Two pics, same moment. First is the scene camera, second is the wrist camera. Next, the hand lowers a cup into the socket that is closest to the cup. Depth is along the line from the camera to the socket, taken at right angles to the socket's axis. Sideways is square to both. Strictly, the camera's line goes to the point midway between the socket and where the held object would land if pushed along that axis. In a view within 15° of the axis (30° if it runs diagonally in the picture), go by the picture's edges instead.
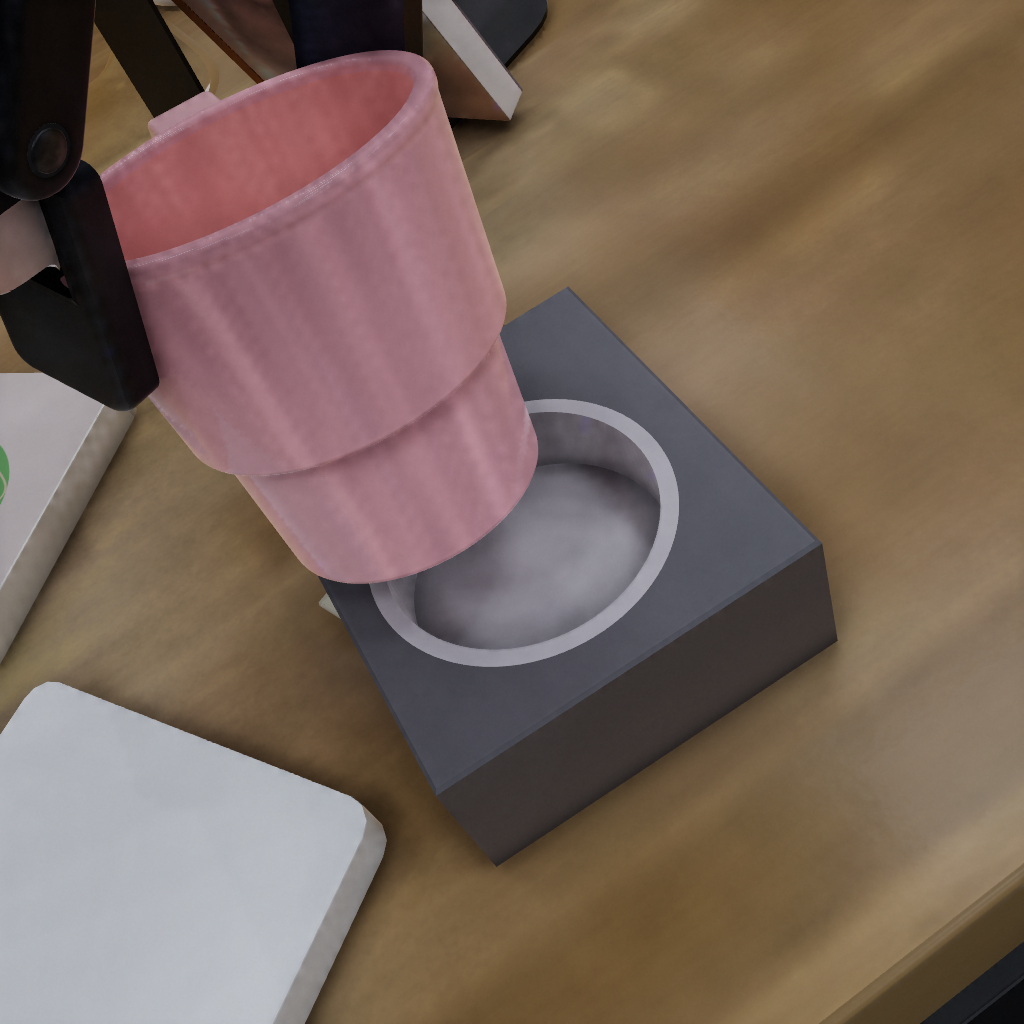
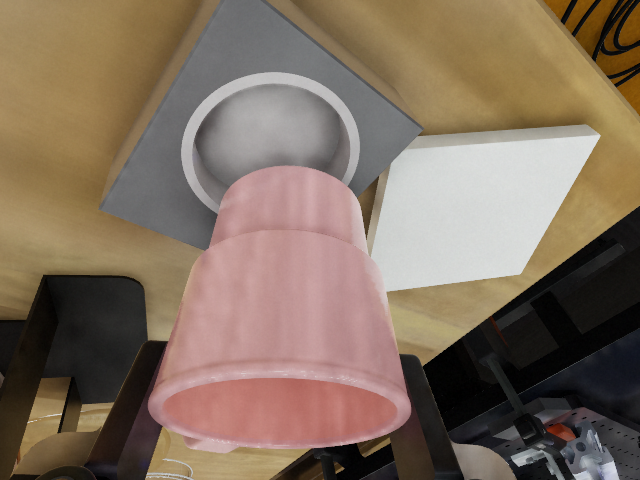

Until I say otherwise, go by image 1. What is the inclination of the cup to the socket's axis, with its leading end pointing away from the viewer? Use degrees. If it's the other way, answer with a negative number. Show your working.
If it were straight, the cup would be seen about 44° from end-on
It's seen about 57° from end-on
Its rear end leans 57 - 44 = 13° away from the viewer, so its leading end points toward the viewer
Final answer: -13
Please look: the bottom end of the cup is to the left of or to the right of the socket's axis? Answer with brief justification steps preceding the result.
Leading end at [415, 490], socket at [517, 522]
Gap along the axis ≈ 11.0 mm
Pushed straight in, it lands at [436, 526]
Its miss has a component of 73.1 px to the left
Scale that way ≈ 5.52 px/mm
Offset = 73.1 / 5.52 = 13.2 mm
Final answer: left
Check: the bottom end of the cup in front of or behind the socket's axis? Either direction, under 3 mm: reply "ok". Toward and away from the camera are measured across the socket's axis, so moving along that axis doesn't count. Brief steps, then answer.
Image 1: leading end at [415, 490], socket at [517, 522]
Image 2: leading end at [291, 216], socket at [273, 160]
Let g be the gap along the axis, d the offset away from image 1's camera, and s the offset to the right in image 1
s ≈ -13.2 mm
In image 1 it looks 13.1 mm out along the axis: 0.64 g + 0.77 d + 0.04 s = 13.1
In image 2 it looks 2.1 mm across the axis (right is positive): -0.76 d - 0.65 s = 2.1
Solving: g = 11.0 mm, d = 8.5 mm
Final answer: behind
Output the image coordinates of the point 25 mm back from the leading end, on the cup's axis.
[354, 378]
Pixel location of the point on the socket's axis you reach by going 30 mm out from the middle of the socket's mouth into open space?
[463, 414]
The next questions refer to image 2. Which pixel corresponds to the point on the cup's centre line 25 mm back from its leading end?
[288, 278]
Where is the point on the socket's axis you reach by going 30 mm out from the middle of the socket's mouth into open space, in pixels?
[285, 218]
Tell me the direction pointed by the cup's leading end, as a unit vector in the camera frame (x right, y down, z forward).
[-0.01, -0.79, 0.61]
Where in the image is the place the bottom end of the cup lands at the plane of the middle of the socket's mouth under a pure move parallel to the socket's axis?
[287, 196]
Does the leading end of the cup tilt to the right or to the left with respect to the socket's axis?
right
